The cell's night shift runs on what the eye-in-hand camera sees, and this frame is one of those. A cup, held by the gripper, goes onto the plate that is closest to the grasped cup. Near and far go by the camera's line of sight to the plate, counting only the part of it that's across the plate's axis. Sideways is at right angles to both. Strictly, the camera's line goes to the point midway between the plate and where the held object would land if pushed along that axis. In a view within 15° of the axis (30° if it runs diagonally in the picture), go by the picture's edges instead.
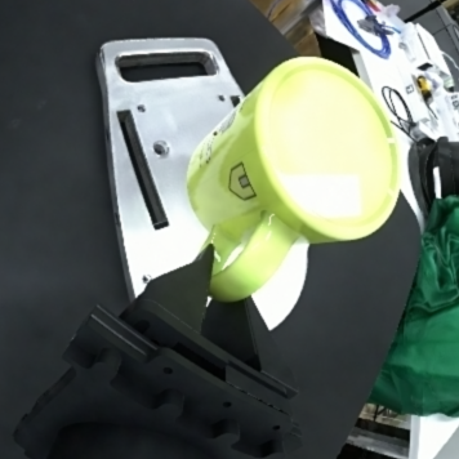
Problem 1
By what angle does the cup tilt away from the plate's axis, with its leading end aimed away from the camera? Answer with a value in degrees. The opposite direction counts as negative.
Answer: 9
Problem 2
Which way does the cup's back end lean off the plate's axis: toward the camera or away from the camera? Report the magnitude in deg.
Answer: 9° toward
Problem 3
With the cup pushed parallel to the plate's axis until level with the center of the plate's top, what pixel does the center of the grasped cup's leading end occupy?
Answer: (215, 202)
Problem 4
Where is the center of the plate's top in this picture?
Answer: (211, 173)
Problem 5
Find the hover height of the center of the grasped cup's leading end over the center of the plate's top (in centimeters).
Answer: 4.80
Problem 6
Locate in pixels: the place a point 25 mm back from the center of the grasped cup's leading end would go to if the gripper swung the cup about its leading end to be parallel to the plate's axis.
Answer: (269, 174)
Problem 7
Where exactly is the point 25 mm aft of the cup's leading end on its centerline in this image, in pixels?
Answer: (265, 177)
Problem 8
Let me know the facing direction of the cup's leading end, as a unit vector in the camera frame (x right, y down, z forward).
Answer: [-0.40, 0.17, 0.90]
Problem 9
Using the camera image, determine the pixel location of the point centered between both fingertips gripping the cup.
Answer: (219, 263)
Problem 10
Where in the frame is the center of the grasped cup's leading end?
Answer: (247, 185)
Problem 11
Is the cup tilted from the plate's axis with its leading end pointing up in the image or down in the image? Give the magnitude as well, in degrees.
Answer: 0°
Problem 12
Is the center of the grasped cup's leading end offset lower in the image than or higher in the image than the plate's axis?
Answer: Lower
